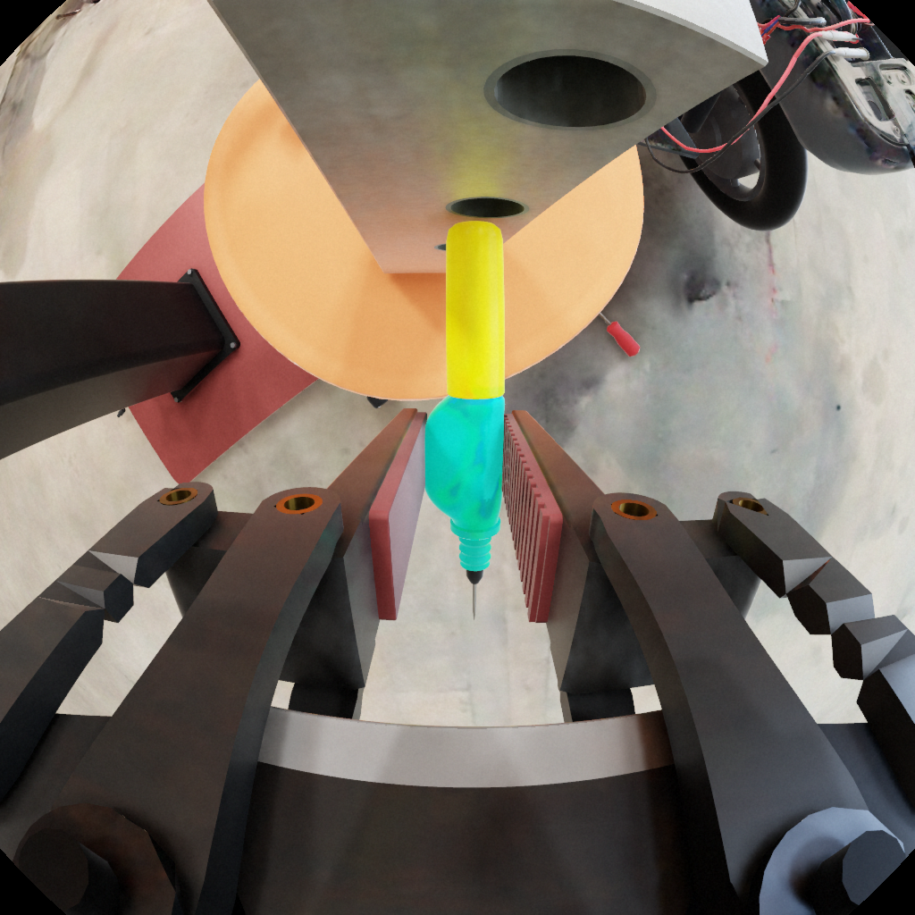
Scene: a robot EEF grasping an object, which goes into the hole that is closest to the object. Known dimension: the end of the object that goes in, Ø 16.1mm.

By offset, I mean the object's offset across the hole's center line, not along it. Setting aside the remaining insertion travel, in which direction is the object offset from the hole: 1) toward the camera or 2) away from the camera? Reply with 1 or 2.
2

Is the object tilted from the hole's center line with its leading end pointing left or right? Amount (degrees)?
Left, 1.0 degrees

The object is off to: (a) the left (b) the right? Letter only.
a

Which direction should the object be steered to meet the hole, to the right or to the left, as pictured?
It should be steered to the right.

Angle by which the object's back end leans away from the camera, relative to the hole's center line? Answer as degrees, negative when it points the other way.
0.7

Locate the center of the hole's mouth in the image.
(487, 208)

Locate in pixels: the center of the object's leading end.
(474, 223)

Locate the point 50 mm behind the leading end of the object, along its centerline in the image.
(475, 396)

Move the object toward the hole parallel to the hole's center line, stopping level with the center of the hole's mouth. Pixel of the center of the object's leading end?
(474, 214)
